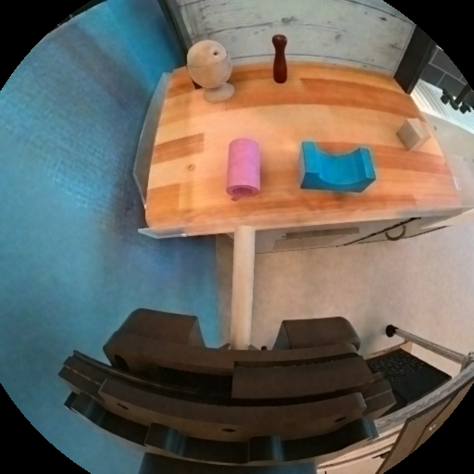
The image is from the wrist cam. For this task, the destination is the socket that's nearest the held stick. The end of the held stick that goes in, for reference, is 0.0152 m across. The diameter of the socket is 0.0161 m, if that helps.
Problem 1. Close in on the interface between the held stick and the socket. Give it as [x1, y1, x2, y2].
[170, 180, 320, 330]
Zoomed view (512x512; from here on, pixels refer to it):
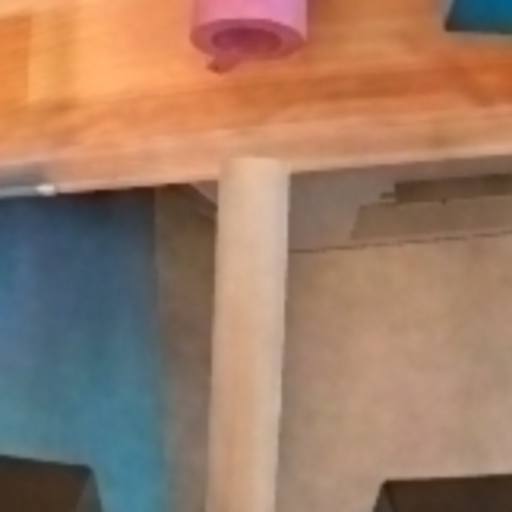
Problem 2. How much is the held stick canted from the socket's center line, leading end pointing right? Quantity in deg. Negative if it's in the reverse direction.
0
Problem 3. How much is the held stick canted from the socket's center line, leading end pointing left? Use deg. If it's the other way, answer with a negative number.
0
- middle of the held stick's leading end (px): (254, 160)
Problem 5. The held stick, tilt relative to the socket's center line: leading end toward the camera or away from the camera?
toward
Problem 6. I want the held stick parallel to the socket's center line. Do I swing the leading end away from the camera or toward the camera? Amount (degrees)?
away, 4 deg
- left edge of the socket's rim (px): (211, 40)
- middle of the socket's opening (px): (246, 41)
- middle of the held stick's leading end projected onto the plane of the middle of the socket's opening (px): (258, 42)
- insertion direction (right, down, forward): [0.04, -0.99, 0.16]
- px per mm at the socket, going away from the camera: 1.7
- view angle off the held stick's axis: 82 deg
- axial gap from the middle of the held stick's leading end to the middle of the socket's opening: 27.6 mm
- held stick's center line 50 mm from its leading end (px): (244, 392)
